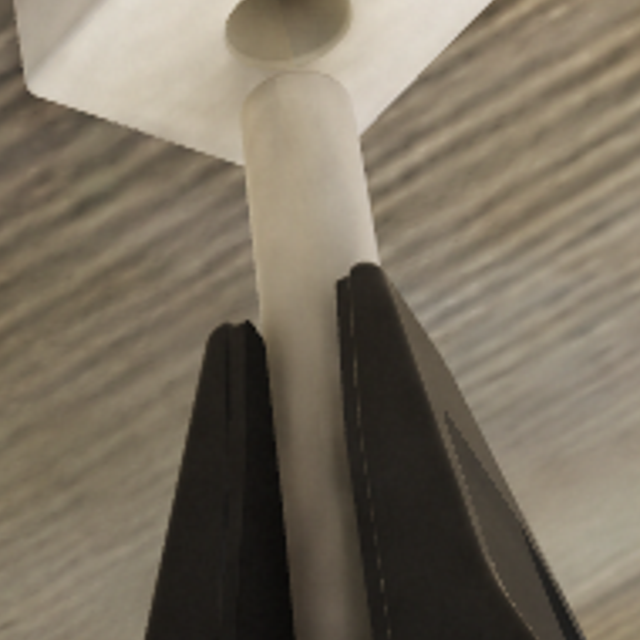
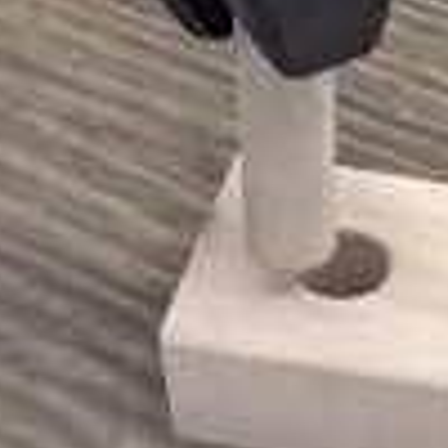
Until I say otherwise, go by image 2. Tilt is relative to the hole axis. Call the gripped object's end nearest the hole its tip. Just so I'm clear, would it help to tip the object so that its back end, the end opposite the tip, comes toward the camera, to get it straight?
Yes

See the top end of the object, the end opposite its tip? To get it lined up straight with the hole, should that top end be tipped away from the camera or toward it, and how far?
Toward the camera, 6.6 degrees.

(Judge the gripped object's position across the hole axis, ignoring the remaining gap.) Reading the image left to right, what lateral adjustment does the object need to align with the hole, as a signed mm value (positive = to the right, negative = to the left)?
+5.0 mm

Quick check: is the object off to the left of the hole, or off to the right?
It's off to the left.

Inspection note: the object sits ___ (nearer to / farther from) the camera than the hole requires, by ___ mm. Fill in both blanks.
Nearer to, 1.8 mm

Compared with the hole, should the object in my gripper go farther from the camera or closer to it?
It should go farther from the camera.
